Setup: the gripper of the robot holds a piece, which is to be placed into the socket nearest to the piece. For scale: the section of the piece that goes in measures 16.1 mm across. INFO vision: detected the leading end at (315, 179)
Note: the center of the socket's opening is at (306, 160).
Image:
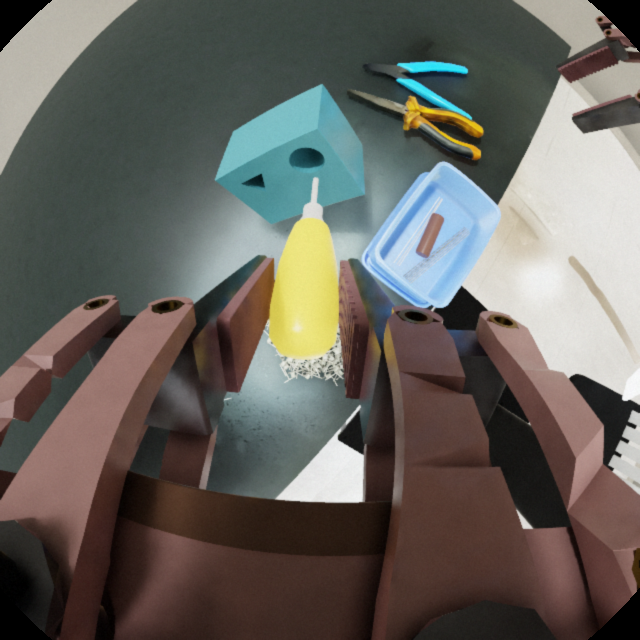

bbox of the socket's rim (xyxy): [289, 147, 324, 172]
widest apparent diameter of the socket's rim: 36 px
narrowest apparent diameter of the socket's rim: 25 px
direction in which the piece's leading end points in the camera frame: [0.04, -0.91, 0.42]
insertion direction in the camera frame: [0.05, -0.96, 0.28]
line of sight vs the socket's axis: 42 deg
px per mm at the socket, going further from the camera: 1.2
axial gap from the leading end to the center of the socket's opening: 17.6 mm
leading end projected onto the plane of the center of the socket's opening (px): (317, 158)
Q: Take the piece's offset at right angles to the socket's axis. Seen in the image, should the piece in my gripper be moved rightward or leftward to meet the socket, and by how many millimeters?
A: Leftward, 6.0 mm
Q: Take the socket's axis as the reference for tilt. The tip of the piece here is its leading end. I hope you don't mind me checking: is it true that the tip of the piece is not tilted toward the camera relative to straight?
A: Yes
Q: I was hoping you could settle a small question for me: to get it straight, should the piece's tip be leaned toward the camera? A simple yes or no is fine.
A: Yes
